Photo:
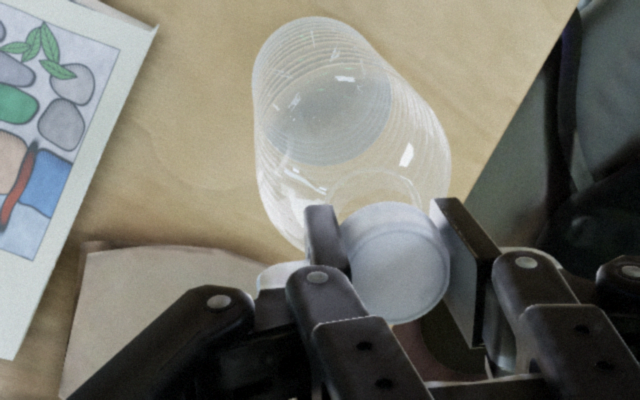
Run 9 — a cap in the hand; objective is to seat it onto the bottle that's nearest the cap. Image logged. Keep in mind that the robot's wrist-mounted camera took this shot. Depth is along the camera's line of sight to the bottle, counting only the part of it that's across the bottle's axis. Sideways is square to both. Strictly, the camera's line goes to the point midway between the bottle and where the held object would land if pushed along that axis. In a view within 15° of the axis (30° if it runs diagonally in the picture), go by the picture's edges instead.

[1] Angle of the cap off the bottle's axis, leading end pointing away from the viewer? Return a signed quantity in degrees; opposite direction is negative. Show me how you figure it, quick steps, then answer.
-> Leading end at (385, 254)
10 mm back along its center line: (393, 273)
If it were straight, that would be at (393, 273)
The difference has a component of 0.1 px toward the viewer
At about 3.73 px/mm, that's 0.1 / 3.73 = 0.0 mm
Its tail end leans asin(0.0 / 10) = 0° that way
Answer: 0
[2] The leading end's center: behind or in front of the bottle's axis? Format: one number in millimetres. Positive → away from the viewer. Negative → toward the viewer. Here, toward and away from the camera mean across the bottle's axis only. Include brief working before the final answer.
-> Leading end at (385, 254), bottle at (372, 216)
Gap along the axis ≈ 17.9 mm
Pushed straight on, it lands at (372, 224)
Its miss has a component of 7.3 px away from the viewer
Scale that way ≈ 3.33 px/mm
Offset = 7.3 / 3.33 = 2.2 mm
Answer: +2.2
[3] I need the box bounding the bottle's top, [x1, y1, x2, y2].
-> [322, 168, 422, 262]
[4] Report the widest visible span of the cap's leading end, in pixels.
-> 115 px
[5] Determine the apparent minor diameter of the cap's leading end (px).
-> 101 px
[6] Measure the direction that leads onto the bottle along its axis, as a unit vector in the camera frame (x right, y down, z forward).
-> [-0.10, -0.37, 0.92]
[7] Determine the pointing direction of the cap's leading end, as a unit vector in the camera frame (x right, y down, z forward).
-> [-0.10, -0.37, 0.92]
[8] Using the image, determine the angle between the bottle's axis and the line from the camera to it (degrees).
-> 26°
